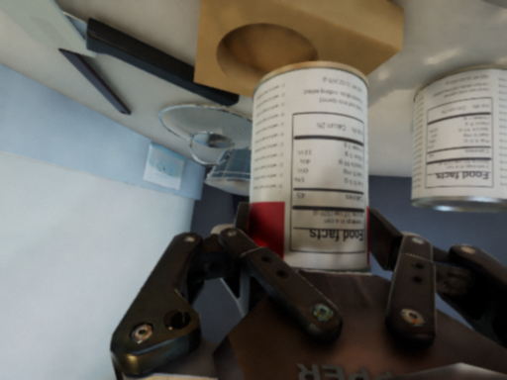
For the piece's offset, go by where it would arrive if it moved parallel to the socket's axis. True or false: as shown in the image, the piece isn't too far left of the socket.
True
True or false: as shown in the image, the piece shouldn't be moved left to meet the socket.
False
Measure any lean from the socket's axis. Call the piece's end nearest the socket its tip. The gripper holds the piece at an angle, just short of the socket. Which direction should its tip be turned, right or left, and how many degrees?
Right, 5 degrees
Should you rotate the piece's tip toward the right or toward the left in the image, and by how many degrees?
Toward the right, 5°
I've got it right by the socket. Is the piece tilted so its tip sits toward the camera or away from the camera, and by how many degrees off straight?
Tip toward the camera, 2°
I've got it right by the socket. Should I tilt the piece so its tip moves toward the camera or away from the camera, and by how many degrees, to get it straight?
Tip away from the camera, 2°
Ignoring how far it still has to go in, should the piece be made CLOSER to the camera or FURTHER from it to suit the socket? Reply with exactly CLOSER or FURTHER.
FURTHER
